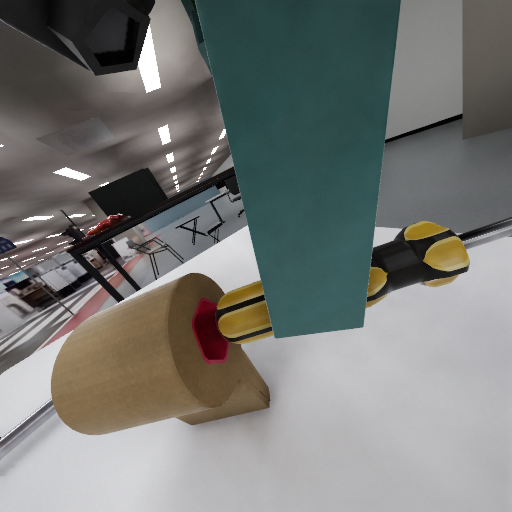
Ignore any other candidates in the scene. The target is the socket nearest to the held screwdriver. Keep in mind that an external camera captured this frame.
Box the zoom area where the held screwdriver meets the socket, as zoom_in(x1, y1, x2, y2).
zoom_in(120, 180, 430, 490)
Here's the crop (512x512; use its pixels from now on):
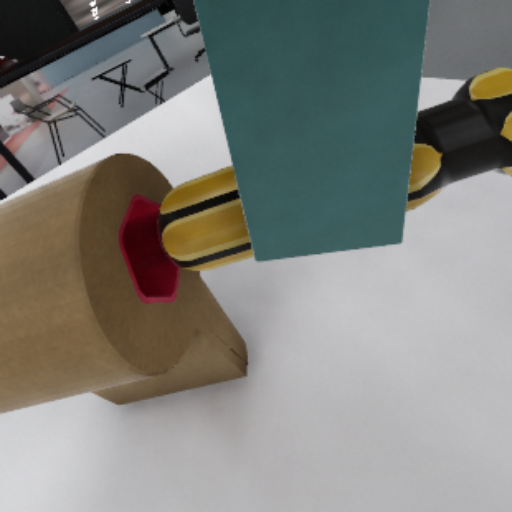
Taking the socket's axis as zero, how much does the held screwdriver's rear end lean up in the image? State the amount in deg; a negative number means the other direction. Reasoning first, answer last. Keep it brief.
Leading end at [166, 235]
50 mm back along its center line: [376, 165]
If it were straight, that would be at [375, 162]
The difference has a component of 3.6 px down in the image
At about 5.04 px/mm, that's 3.6 / 5.04 = 0.7 mm
Its rear end leans asin(0.7 / 50) = 1° that way, so its leading end points up in the image
=> -1
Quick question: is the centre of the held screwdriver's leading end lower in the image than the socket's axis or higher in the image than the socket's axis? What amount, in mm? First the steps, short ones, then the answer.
Leading end at [166, 235], socket at [154, 246]
Gap along the axis ≈ 4.5 mm
Pushed straight in, it lands at [150, 241]
Its miss has a component of 6.9 px up in the image
Scale that way ≈ 4.27 px/mm
Offset = 6.9 / 4.27 = 1.6 mm
=> Higher, 1.6 mm
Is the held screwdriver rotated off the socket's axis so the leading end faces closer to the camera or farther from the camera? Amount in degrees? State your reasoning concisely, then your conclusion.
If it were straight, the held screwdriver would be seen about 62° from end-on
It's seen about 62° from end-on
Its rear end leans 62 - 62 = 0°
=> 0 degrees
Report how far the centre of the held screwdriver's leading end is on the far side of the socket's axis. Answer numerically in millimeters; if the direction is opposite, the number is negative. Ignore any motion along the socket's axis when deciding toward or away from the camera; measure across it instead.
-1.3
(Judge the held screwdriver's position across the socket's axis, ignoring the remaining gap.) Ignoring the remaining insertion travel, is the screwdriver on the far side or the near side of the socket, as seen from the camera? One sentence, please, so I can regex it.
It is on the near side.
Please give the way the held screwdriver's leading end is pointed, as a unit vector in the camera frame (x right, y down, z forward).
[-0.91, 0.36, 0.20]
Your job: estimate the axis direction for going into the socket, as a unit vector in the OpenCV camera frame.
[-0.90, 0.38, 0.20]
